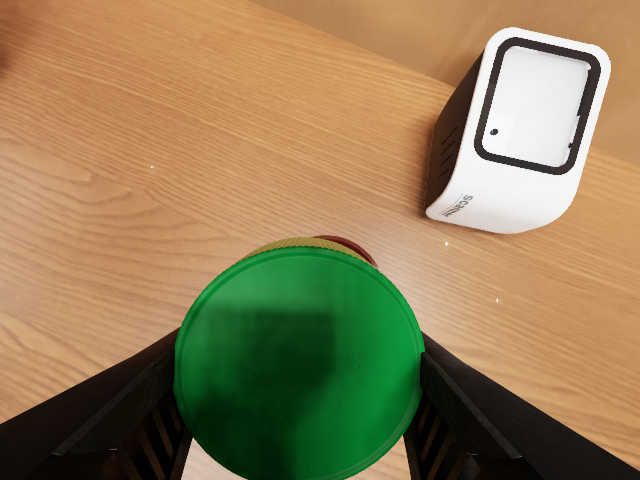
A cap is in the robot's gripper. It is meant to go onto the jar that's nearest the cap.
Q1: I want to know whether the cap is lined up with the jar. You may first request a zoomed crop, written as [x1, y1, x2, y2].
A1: [170, 130, 520, 480]
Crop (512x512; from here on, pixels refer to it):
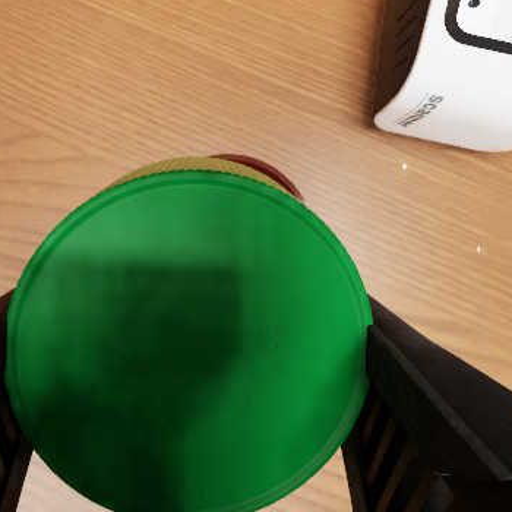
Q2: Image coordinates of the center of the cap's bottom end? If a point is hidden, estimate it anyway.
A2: [195, 294]
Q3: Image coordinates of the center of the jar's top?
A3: [229, 238]
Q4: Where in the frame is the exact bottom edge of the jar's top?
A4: [230, 335]
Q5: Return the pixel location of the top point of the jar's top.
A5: [229, 153]
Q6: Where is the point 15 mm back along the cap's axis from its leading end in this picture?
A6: [194, 327]
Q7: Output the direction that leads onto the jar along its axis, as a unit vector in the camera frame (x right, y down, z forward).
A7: [-0.06, 0.25, 0.97]
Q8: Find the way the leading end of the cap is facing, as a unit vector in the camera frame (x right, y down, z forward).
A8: [-0.05, -0.08, 1.00]
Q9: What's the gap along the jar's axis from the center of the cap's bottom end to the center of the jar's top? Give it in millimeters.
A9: Unclear when looking along the axis: about 25 to 38 mm. A look from the side would settle it.
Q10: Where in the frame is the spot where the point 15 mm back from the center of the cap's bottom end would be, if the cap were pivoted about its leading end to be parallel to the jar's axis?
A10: [195, 301]
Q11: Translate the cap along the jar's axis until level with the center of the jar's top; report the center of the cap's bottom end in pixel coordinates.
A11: [195, 284]
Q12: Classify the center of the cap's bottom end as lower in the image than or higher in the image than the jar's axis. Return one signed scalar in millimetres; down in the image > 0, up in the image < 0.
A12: 14.6
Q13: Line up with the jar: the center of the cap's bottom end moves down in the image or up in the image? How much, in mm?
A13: 14.6 mm up
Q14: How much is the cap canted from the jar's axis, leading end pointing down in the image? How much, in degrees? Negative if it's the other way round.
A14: -19
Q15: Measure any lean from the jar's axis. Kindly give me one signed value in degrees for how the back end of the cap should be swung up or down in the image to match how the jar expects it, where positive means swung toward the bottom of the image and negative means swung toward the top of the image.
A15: -19°
